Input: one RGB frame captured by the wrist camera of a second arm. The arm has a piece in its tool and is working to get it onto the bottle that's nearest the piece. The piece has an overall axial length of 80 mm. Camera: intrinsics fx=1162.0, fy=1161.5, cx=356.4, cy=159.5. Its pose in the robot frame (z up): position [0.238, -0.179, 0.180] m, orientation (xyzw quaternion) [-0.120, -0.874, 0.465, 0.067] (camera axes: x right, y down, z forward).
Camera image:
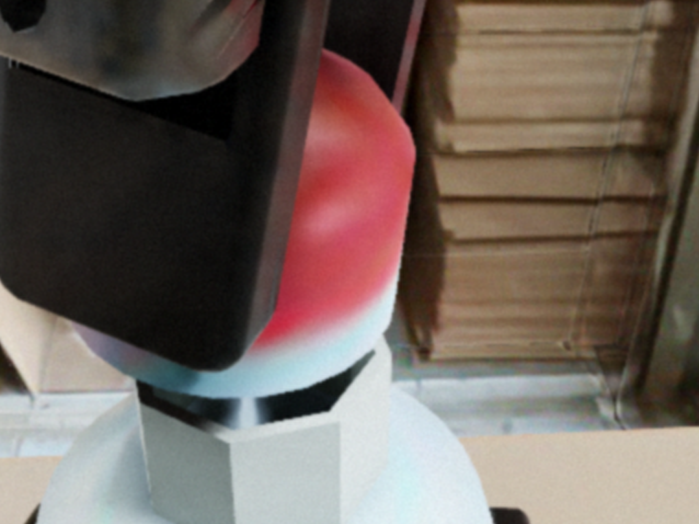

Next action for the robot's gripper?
Tilt the piece's top 6.1° left, pivoting on its bottom. Move the piece 2 mm right and 1 mm toward the camera. Then push it straight on.

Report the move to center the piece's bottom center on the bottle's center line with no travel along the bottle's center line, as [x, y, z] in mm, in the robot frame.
[-1.7, 1.2, 0.0]

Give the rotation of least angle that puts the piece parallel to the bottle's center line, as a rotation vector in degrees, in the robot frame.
[-1, 6, 0]

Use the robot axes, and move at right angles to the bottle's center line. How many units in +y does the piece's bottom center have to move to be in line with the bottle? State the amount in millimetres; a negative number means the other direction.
1

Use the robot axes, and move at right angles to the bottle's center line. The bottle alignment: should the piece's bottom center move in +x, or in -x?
-x
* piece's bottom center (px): [233, 284]
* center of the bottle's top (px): [256, 341]
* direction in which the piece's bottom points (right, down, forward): [-0.11, 0.85, 0.51]
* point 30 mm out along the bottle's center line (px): [241, 68]
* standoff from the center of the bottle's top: 6 mm
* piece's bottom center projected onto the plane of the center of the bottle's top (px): [237, 335]
